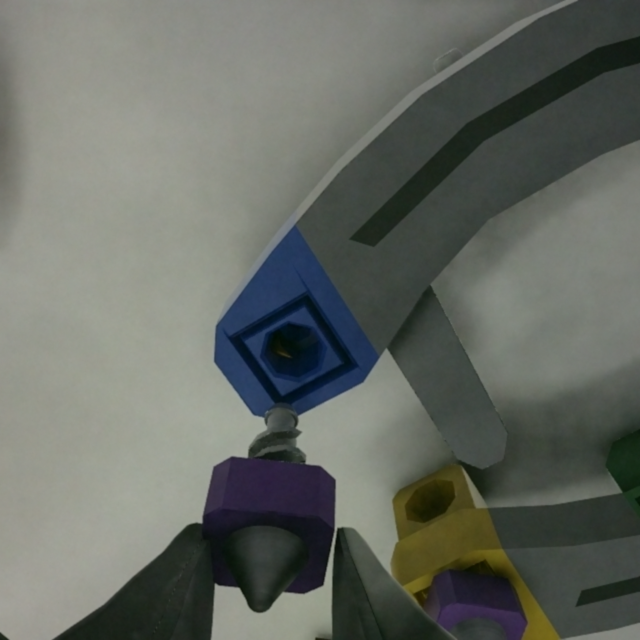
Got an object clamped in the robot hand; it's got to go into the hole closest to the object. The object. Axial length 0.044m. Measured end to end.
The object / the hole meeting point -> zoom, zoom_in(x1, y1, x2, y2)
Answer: zoom_in(140, 250, 450, 560)
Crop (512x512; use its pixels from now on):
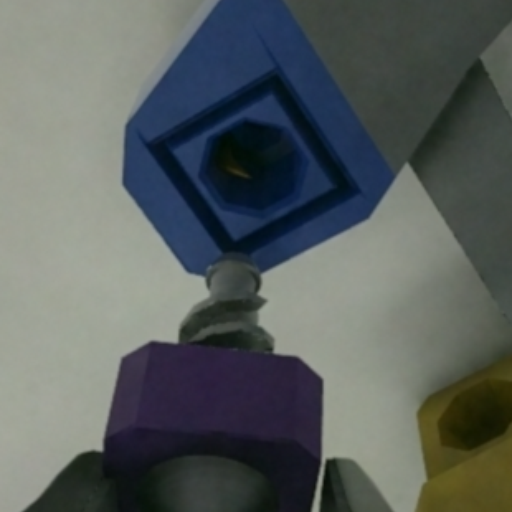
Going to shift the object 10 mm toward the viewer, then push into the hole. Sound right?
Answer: No. Tilt the object's tail end 14 degrees toward the viewer, pivoting on its leading end. Then make that move, and slide it straight in.
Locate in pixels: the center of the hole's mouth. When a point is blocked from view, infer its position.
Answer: [253, 168]
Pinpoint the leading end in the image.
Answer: [235, 266]
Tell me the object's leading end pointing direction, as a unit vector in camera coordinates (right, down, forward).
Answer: [0.04, -0.57, 0.82]
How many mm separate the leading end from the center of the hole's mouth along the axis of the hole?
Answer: 9 mm
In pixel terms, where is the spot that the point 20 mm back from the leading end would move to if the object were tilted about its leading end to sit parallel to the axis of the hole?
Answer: [224, 356]
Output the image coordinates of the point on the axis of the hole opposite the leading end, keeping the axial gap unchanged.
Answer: [250, 197]
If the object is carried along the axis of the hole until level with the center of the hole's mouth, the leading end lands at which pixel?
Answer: [238, 234]
